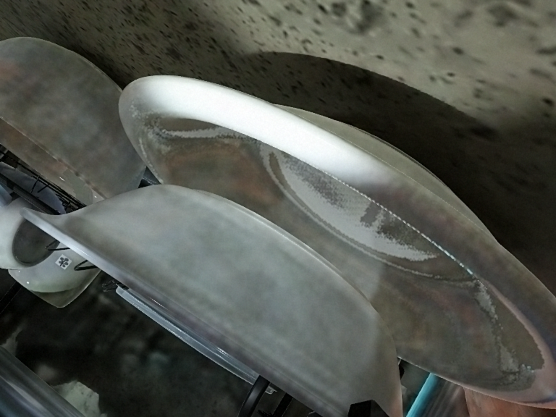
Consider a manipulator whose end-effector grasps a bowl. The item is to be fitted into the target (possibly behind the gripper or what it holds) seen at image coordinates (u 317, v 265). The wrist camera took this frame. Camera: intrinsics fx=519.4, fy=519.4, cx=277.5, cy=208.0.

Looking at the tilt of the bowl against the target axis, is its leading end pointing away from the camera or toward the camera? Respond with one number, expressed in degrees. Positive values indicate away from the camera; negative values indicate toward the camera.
0

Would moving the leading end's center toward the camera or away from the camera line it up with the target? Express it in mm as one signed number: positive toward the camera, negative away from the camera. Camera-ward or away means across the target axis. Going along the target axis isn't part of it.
-13

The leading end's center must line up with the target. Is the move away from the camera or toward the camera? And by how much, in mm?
Away, 13 mm

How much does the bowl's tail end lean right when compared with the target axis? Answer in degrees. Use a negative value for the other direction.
1
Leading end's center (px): [276, 255]
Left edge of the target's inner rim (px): [142, 148]
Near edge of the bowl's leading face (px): [287, 230]
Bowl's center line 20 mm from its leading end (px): [250, 295]
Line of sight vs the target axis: 77 degrees
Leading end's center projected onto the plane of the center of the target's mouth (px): [288, 237]
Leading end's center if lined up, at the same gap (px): [306, 282]
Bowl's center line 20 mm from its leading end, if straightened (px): [250, 294]
